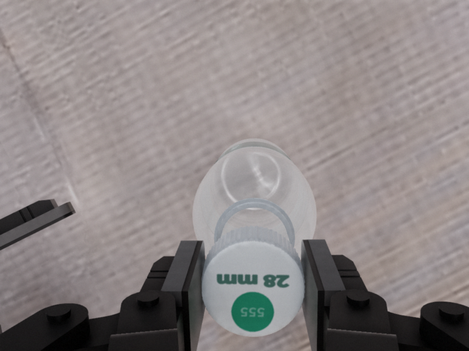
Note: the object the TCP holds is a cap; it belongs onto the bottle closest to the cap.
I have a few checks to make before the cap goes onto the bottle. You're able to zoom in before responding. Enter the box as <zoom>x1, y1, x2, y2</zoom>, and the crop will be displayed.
<zoom>170, 180, 330, 340</zoom>
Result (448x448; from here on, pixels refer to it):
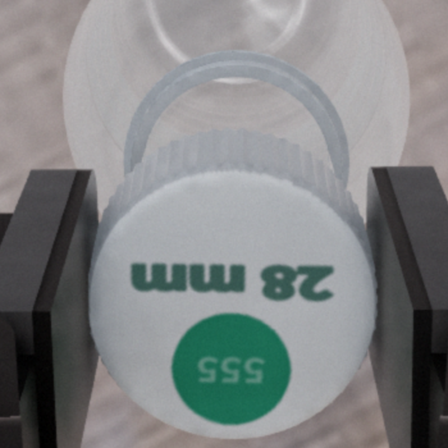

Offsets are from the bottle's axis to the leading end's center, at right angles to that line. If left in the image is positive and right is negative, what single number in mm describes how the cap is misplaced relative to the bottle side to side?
+0.7 mm

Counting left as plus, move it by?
-0.7 mm

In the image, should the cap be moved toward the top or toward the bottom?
Top

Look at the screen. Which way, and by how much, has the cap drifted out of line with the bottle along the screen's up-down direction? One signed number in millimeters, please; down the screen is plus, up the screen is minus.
+1.7 mm

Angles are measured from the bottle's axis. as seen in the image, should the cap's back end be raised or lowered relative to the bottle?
it should be raised.
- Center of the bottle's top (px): (236, 191)
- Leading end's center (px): (231, 260)
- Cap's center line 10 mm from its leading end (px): (231, 293)
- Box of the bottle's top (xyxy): [137, 93, 336, 288]
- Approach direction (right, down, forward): [0.03, -0.09, 1.00]
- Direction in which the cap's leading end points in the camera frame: [0.03, -0.16, 0.99]
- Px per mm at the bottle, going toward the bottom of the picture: 7.5
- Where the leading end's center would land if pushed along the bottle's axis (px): (231, 204)
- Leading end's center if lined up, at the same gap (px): (237, 245)
